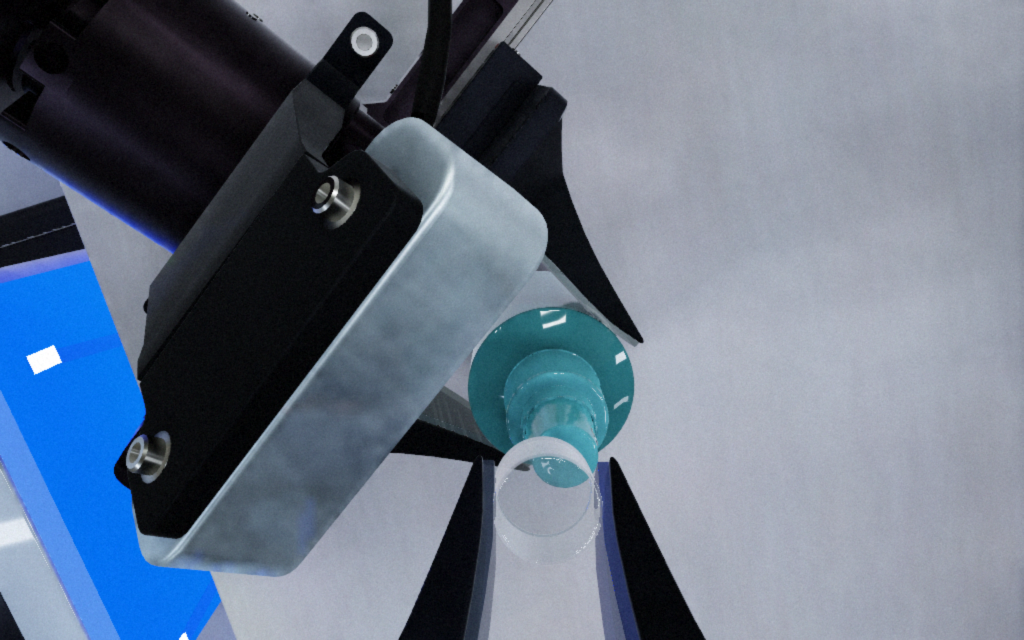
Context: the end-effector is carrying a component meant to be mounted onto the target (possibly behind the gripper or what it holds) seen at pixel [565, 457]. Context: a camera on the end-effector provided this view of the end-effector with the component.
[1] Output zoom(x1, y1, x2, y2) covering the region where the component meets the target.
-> zoom(410, 380, 660, 630)
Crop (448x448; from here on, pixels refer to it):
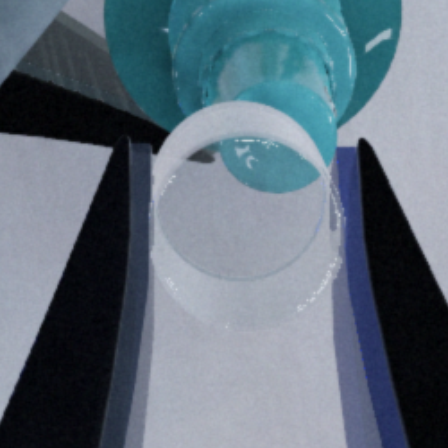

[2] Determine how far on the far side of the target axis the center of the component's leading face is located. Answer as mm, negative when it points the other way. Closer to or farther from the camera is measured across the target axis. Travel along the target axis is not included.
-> +2.8

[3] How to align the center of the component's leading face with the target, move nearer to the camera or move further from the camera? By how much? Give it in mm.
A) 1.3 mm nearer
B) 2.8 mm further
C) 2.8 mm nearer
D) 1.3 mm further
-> C

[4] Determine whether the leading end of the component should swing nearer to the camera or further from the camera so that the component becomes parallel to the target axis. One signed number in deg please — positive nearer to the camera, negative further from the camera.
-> +17

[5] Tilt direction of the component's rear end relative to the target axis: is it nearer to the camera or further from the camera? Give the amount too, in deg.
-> nearer, 17 deg

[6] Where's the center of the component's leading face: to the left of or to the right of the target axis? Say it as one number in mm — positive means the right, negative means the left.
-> -5.3

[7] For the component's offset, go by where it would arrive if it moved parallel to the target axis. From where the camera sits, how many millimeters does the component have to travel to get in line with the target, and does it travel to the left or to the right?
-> 5.3 mm, to the right
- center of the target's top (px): x=278, y=139
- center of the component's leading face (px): x=239, y=190
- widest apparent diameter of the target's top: 121 px
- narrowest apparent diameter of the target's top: 112 px
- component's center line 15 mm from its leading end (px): x=243, y=214
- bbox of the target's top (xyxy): [217, 82, 338, 195]
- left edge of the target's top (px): x=217, y=147
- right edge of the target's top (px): x=339, y=131
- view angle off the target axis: 24 deg
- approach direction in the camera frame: [0.00, -0.22, 0.97]
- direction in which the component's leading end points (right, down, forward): [0.01, 0.06, 1.00]
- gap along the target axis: 6.3 mm
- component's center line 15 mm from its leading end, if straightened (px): x=245, y=254
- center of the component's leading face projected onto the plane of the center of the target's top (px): x=236, y=167
